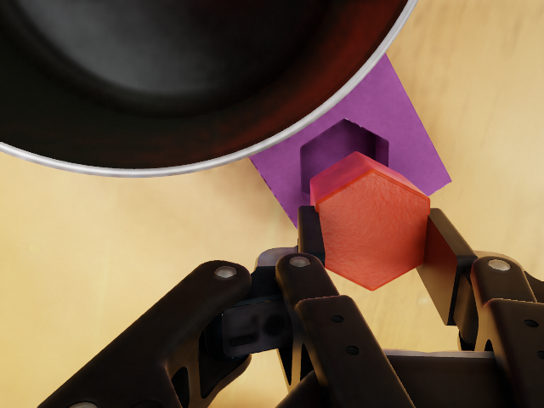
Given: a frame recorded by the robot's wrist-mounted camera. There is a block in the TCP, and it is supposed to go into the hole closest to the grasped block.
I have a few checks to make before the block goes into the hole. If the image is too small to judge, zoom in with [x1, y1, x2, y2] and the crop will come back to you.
[210, 60, 460, 310]
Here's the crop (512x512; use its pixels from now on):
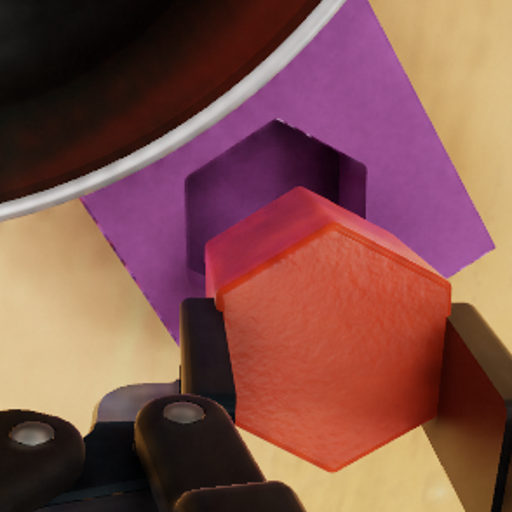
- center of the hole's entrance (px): (276, 224)
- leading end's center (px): (298, 290)
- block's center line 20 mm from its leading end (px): (314, 318)
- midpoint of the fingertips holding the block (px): (323, 349)
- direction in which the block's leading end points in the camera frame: [0.03, -0.25, 0.97]
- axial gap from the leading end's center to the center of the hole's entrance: 0.0103 m
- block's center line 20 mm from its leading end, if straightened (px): (331, 323)
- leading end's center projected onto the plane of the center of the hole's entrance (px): (284, 276)
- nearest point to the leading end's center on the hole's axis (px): (290, 236)
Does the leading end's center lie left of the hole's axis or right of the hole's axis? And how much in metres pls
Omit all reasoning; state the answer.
right, 0.0022 m
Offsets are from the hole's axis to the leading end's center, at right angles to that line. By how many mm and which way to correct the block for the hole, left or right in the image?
2.2 mm left
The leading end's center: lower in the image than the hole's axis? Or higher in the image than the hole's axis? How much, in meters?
lower, 0.0111 m
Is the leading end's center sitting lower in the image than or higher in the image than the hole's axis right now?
lower
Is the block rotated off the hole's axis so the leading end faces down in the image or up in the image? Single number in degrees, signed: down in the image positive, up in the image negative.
3
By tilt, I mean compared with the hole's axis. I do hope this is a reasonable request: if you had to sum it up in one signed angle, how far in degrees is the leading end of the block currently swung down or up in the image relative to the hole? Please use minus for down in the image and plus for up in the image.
-3°
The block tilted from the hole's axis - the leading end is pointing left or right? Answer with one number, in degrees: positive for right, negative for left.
9
